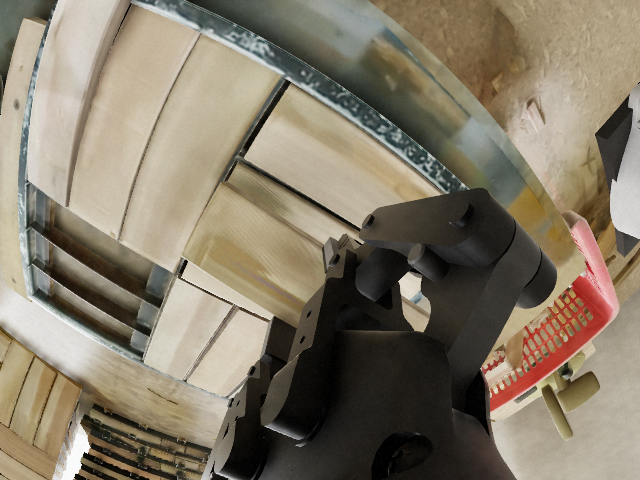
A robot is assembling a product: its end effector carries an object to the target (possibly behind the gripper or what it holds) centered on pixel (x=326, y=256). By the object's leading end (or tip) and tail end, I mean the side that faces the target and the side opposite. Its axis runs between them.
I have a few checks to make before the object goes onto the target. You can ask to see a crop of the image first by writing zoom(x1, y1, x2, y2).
zoom(120, 90, 510, 480)
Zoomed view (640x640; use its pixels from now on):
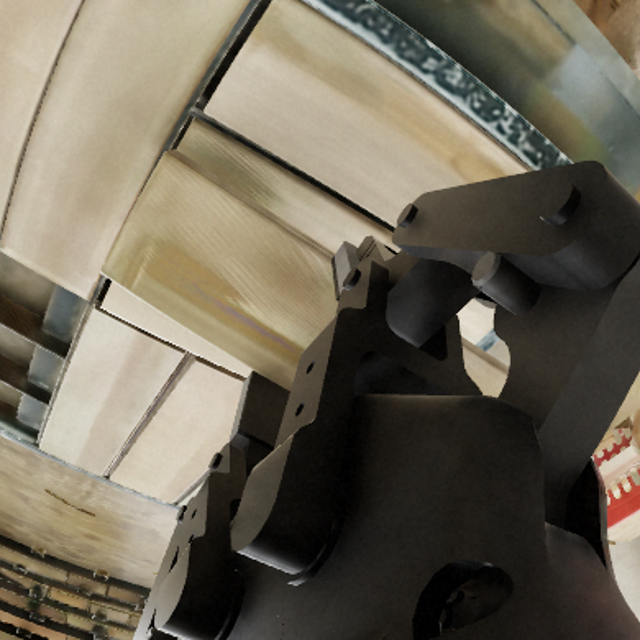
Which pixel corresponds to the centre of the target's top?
[338, 273]
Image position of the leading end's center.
[330, 328]
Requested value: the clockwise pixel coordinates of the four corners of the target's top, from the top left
[191, 118], [511, 312], [438, 378], [135, 226]
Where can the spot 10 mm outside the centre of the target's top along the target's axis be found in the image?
[339, 290]
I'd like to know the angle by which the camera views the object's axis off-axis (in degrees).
24.4
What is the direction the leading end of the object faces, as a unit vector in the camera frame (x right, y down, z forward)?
[-0.02, -0.25, 0.97]
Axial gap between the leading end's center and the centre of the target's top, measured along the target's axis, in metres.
0.0272 m
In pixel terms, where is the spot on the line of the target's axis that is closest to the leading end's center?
[341, 322]
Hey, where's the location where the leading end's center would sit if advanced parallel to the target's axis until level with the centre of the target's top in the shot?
[328, 279]
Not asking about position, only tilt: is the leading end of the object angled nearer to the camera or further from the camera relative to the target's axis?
Further
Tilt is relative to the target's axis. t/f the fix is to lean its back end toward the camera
false
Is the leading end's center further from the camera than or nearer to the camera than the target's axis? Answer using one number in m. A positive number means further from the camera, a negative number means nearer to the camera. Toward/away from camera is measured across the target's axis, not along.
0.0024
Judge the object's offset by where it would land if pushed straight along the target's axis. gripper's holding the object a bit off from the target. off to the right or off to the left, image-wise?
to the left
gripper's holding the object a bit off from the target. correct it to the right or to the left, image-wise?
to the right
